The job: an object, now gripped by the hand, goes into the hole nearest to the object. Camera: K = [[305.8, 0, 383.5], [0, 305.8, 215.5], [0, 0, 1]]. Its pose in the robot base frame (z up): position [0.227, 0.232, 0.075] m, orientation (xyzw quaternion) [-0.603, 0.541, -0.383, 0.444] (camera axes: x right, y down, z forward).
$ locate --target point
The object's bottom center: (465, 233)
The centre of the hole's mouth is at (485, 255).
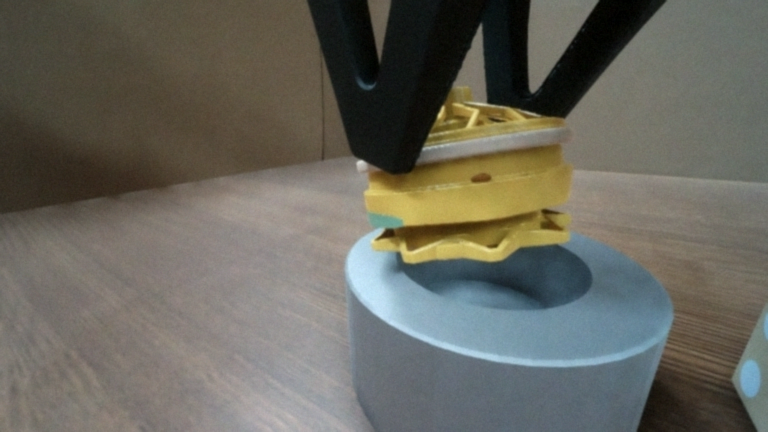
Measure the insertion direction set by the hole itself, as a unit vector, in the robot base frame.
[0.00, 0.00, -1.00]
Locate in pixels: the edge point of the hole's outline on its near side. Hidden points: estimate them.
(484, 307)
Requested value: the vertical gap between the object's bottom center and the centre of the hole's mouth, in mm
9.0
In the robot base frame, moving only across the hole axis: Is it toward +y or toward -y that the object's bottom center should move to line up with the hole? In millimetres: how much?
7.0 mm -y
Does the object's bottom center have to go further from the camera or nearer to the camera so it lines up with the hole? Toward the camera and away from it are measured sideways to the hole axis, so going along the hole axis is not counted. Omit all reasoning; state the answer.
Further
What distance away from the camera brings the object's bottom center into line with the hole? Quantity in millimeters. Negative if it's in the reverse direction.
7.2
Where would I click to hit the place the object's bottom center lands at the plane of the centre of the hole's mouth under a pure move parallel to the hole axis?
(463, 264)
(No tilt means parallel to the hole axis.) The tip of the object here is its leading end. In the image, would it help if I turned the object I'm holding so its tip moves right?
No
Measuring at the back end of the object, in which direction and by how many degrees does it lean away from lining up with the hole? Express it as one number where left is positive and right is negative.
+10.1°
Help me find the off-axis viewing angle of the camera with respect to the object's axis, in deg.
76.3
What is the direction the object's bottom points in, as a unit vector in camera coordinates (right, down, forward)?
[0.15, 0.98, 0.15]
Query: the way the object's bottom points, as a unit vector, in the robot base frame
[-0.15, -0.15, -0.98]
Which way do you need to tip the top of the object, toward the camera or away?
toward
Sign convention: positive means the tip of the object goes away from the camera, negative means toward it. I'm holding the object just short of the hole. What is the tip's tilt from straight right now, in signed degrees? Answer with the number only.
-6.8
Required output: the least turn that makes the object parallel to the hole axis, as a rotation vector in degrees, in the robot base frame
[9, -9, 0]
